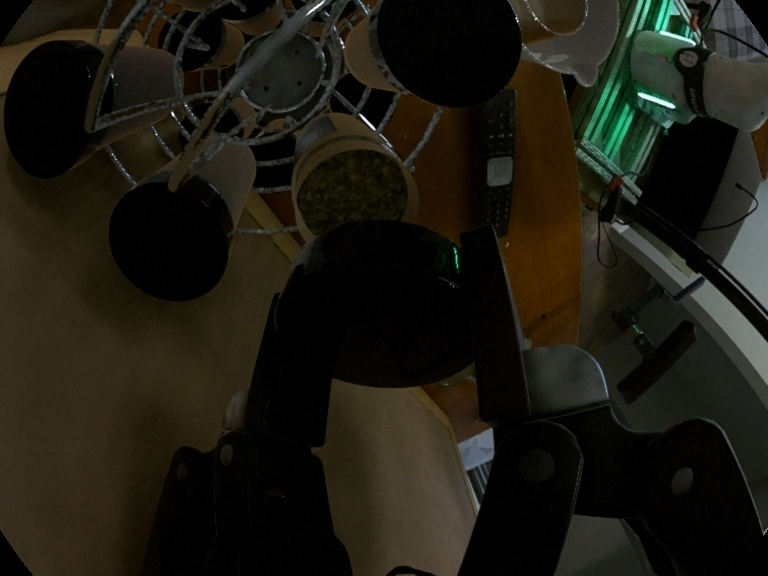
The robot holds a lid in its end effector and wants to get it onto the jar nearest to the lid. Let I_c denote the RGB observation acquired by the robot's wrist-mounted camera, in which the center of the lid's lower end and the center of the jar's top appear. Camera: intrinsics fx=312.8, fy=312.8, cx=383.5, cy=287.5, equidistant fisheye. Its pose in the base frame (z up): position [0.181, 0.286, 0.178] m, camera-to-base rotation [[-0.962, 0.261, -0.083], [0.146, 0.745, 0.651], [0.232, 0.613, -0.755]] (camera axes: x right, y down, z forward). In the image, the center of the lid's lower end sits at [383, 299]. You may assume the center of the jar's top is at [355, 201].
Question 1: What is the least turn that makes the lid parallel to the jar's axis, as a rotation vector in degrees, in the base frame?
[6, -19, 0]

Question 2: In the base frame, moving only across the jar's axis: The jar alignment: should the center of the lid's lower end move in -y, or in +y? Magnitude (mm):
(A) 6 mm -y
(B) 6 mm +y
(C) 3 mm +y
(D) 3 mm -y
A

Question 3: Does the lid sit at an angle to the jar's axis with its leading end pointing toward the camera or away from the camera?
toward

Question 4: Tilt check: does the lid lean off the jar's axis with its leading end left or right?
right

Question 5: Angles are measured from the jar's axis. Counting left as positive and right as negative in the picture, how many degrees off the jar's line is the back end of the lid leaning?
19°

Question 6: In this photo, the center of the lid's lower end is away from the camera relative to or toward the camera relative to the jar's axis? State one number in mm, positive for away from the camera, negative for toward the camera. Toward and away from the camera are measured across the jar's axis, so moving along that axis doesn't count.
6

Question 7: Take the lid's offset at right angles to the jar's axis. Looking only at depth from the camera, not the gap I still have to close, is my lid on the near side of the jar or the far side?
It's on the far side.

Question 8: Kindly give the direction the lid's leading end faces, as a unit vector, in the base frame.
[-0.32, -0.10, -0.94]

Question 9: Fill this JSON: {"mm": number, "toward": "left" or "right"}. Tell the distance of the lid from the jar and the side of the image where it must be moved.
{"mm": 2, "toward": "right"}

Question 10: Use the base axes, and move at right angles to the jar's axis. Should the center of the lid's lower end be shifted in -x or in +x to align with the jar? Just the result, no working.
-x

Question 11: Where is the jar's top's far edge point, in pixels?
[371, 245]

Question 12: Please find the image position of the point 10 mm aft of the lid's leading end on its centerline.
[380, 334]

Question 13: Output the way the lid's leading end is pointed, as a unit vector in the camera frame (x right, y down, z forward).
[0.07, -0.74, 0.67]

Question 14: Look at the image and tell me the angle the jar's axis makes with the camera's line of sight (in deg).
24 deg

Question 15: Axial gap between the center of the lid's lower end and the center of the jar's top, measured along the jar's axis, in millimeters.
43 mm

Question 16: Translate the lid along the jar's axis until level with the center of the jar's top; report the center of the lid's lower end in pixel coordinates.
[354, 219]

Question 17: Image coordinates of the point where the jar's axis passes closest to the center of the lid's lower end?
[385, 276]
